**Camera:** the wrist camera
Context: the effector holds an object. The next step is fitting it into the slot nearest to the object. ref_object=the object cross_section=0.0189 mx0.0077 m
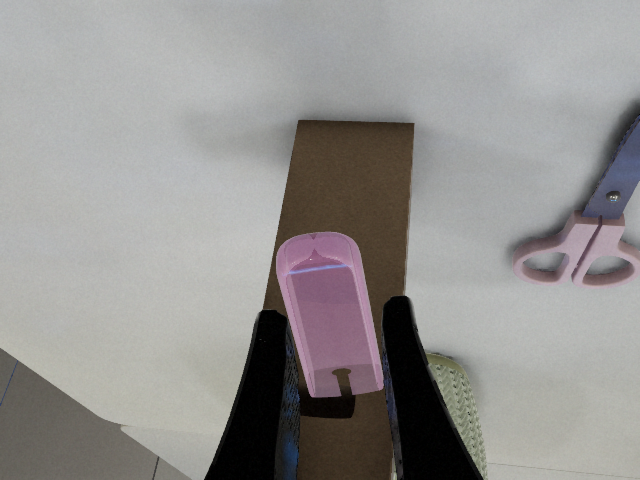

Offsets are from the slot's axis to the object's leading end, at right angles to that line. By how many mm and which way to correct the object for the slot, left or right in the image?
8 mm left
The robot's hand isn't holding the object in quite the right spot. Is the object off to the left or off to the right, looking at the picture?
It's off to the right.
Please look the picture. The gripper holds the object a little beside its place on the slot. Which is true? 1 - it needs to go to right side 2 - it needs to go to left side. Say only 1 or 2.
2
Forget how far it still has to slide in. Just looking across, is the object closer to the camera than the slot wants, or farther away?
closer
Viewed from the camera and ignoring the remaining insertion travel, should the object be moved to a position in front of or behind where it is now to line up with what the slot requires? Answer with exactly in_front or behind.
behind
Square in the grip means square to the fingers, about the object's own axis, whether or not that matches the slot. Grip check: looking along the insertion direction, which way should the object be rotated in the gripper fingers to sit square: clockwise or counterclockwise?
Clockwise
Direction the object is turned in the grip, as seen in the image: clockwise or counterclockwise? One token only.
counterclockwise
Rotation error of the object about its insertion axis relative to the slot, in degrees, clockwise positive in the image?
-12
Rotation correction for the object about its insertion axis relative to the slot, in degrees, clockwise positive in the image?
+12
